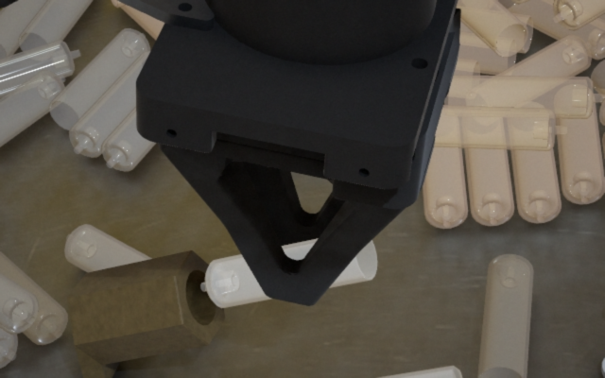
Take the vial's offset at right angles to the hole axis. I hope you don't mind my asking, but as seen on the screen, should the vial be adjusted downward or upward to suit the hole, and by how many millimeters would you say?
Downward, 2.9 mm
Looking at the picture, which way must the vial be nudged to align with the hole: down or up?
Down
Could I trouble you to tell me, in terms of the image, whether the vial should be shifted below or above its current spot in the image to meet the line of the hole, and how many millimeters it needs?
Below, 2.9 mm
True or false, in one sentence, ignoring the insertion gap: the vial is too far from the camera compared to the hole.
False, it is not too far from the camera.
